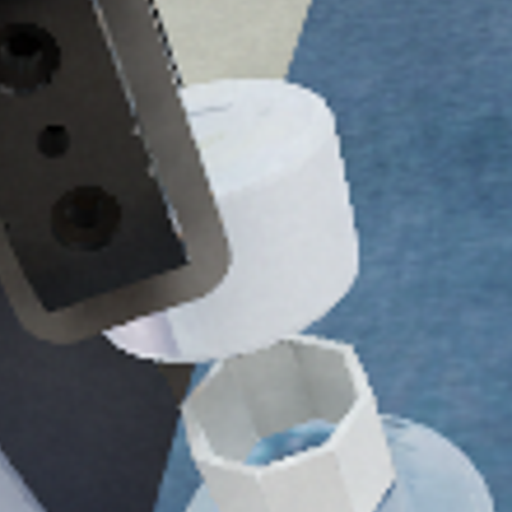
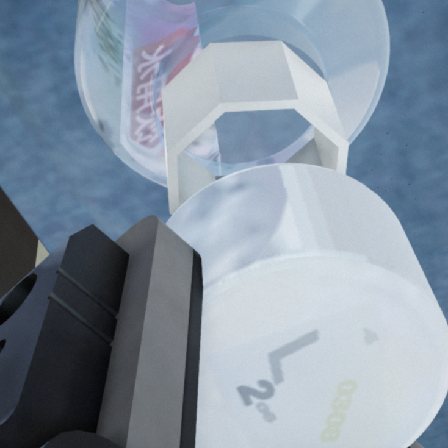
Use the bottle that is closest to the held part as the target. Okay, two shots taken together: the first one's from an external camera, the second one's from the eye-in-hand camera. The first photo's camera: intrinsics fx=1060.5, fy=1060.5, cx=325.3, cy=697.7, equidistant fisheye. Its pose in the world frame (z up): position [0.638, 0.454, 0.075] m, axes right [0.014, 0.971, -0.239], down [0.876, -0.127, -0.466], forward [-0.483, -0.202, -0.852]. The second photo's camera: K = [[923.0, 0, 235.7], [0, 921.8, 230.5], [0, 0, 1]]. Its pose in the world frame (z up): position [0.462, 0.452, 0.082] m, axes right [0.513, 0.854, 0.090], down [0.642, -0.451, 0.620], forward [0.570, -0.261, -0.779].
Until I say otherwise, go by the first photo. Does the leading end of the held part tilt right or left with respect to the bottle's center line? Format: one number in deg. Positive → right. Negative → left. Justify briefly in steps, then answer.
Leading end at [228, 285]
10 mm back along its center line: [208, 218]
If it were straight, that would be at [202, 223]
The difference has a component of 7.5 px right
At about 8.53 px/mm, that's 7.5 / 8.53 = 0.9 mm
Its rear end leans asin(0.9 / 10) = 5° that way, so its leading end points left
So: -5
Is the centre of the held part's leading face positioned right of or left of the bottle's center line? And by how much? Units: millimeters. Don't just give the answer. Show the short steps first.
Leading end at [228, 285], bottle at [273, 400]
Gap along the axis ≈ 21.0 mm
Pushed straight on, it lands at [275, 398]
Its miss has a component of 1.8 px right
Scale that way ≈ 7.29 px/mm
Offset = 1.8 / 7.29 = 0.2 mm
So: Right, 0.2 mm
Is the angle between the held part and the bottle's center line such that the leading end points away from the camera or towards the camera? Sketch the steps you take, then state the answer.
Leading end at [228, 285]
10 mm back along its center line: [208, 218]
If it were straight, that would be at [202, 223]
The difference has a component of 3.4 px away from the camera
At about 4.4 px/mm, that's 3.4 / 4.4 = 0.8 mm
Its rear end leans asin(0.8 / 10) = 5° that way, so its leading end points towards the camera
So: Towards
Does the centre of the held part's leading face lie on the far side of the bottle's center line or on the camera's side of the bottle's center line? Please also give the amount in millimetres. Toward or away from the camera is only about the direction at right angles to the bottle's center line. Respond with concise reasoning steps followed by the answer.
The first photo: leading end at [228, 285], bottle at [273, 400]
The second photo: leading end at [277, 275], bottle at [258, 180]
Let g be the gap along the axis, d the offset away from the first photo's camera, and s the offset to the right in the first photo
s ≈ 0.2 mm
In the first photo it looks 15.6 mm out along the axis: 0.74 g + 0.68 d = 15.6
In the second photo it looks 12.1 mm out along the axis: 0.59 g - 0.64 d - 0.49 s = 12.1
Solving: g = 20.9 mm, d = 0.2 mm
So: Far side, 0.2 mm
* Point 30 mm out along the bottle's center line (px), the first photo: [203, 231]
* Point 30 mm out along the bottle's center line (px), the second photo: [286, 326]
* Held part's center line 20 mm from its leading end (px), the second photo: [301, 380]
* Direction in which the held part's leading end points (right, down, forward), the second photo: [-0.09, -0.52, 0.85]
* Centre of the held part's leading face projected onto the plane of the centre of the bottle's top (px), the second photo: [259, 178]
